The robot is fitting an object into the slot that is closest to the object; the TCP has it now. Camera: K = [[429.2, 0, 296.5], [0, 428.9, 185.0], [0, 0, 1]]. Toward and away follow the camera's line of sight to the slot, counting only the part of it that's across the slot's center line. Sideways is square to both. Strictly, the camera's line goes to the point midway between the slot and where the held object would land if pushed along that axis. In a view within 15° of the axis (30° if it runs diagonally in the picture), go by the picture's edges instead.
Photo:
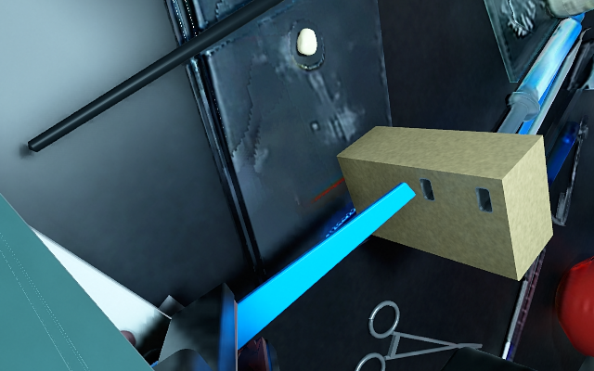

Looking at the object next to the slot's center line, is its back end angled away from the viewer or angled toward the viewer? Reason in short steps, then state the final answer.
If it were straight, the object would be seen about 51° from end-on
It's seen about 66° from end-on
Its back end leans 66 - 51 = 15° away from the viewer, so its leading end points toward the viewer
Answer: away

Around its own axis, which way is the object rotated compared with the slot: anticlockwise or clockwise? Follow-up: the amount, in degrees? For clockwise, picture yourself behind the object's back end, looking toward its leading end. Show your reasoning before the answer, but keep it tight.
Across its leading end, its midline runs from x=405, y=179 to x=414, y=195
Matched to the slot, that would run from x=407, y=180 to x=412, y=194
So it's rolled about 16° anticlockwise
Answer: anticlockwise, 16°

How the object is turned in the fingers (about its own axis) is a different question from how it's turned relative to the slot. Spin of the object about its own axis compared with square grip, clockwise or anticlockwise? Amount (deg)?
anticlockwise, 2°

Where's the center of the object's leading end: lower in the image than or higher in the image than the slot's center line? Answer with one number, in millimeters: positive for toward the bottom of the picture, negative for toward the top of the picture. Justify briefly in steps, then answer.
Leading end at x=409, y=187, slot at x=427, y=189
Gap along the axis ≈ 6.4 mm
Pushed straight in, it lands at x=421, y=177
Its miss has a component of 13.1 px toward the top of the picture
Scale that way ≈ 3.05 px/mm
Offset = 13.1 / 3.05 = 4.3 mm
Answer: -4.3

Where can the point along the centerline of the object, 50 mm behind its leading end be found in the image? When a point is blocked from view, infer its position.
x=288, y=284

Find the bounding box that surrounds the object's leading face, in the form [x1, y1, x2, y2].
[403, 179, 415, 195]

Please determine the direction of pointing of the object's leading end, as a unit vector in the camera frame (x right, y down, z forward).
[0.78, -0.58, 0.21]
